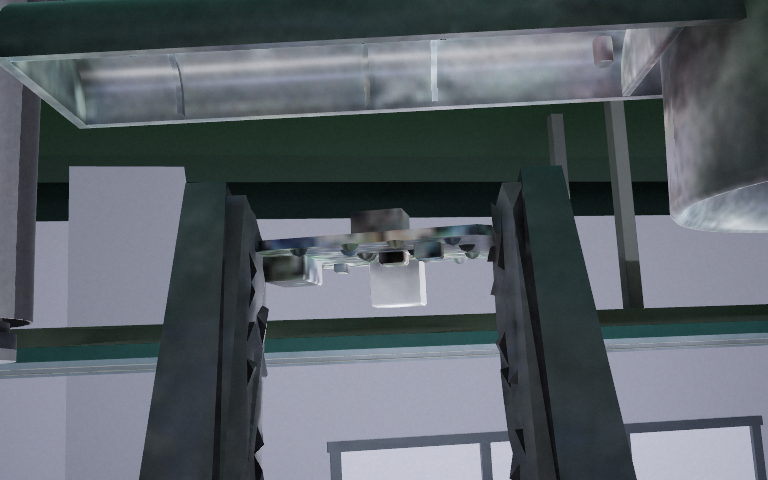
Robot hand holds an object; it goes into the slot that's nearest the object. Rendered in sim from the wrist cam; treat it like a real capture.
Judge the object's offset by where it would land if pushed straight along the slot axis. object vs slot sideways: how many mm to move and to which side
3.4 mm, left

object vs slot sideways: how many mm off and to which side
3.4 mm, right

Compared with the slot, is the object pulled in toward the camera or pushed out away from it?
Pulled in

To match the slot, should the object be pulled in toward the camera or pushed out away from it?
Pushed out
